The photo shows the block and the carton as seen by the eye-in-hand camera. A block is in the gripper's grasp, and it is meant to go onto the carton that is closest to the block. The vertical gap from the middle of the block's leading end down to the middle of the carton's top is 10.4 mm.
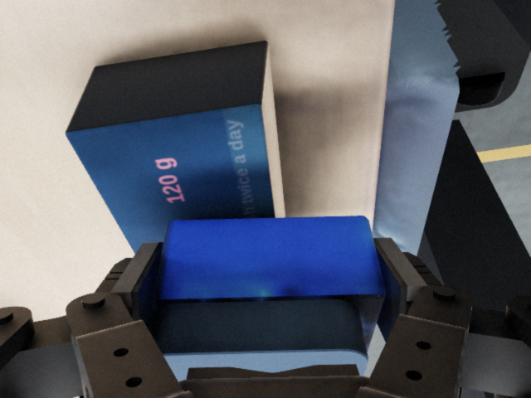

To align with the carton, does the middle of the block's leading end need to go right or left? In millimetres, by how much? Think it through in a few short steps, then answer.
Leading end at [266, 274], carton at [215, 272]
Gap along the axis ≈ 10.4 mm
Pushed straight on, it lands at [263, 250]
Its miss has a component of 49.4 px right
Scale that way ≈ 2.61 px/mm
Offset = 49.4 / 2.61 = 18.9 mm
Final answer: Left, 18.9 mm

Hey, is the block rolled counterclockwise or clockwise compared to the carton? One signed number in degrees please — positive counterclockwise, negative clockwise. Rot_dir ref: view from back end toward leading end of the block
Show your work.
Across its leading end, its midline runs from [176, 277] to [356, 272]
Matched to the carton, that would run from [178, 281] to [356, 268]
So it's rolled about 5° clockwise
Final answer: -5

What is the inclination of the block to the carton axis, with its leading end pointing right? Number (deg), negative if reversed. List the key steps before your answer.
Leading end at [266, 274]
30 mm back along its center line: [268, 352]
If it were straight, that would be at [275, 356]
The difference has a component of 6.6 px left
At about 3.13 px/mm, that's 6.6 / 3.13 = 2.1 mm
Its back end leans asin(2.1 / 30) = 4° that way, so its leading end points right
Final answer: 4

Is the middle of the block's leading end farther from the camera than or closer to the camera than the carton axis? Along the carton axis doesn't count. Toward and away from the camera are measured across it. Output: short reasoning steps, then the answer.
Leading end at [266, 274], carton at [215, 272]
Gap along the axis ≈ 10.4 mm
Pushed straight on, it lands at [263, 250]
Its miss has a component of 18.5 px closer to the camera
Scale that way ≈ 1.37 px/mm
Offset = 18.5 / 1.37 = 13.5 mm
Final answer: Closer

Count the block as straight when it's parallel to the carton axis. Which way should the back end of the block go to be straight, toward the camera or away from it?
Away from the camera, by 5°.

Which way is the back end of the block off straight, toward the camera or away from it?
Toward the camera, by 5°.
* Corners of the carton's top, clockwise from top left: [60, 130], [263, 103], [293, 343], [192, 356]
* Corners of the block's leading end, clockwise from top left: [161, 218], [368, 213], [346, 318], [188, 322]
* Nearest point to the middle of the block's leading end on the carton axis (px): [216, 296]
